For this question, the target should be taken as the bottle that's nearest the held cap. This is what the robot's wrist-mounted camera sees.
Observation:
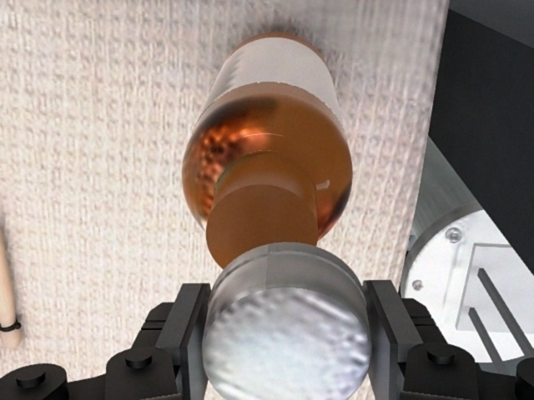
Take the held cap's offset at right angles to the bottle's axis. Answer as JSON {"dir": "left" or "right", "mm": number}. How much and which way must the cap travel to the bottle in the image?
{"dir": "left", "mm": 6.8}
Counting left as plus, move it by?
6.8 mm
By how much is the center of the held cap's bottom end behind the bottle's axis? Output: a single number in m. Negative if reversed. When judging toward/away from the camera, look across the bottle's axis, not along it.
0.0055
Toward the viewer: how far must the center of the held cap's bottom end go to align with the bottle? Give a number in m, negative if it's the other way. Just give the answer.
0.0055
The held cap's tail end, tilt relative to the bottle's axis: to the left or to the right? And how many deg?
left, 0.4°
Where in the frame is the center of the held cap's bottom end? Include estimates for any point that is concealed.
(287, 310)
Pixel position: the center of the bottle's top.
(261, 236)
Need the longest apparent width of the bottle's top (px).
113 px
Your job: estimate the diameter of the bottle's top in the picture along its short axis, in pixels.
99 px
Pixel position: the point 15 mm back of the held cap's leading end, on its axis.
(288, 347)
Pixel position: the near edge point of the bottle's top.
(260, 183)
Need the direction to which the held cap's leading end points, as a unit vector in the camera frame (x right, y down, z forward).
[0.01, -0.41, 0.91]
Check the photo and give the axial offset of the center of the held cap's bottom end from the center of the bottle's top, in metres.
0.0307 m
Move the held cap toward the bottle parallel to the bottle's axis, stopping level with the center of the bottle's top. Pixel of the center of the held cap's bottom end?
(284, 251)
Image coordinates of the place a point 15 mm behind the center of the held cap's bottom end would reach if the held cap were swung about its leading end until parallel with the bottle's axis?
(288, 348)
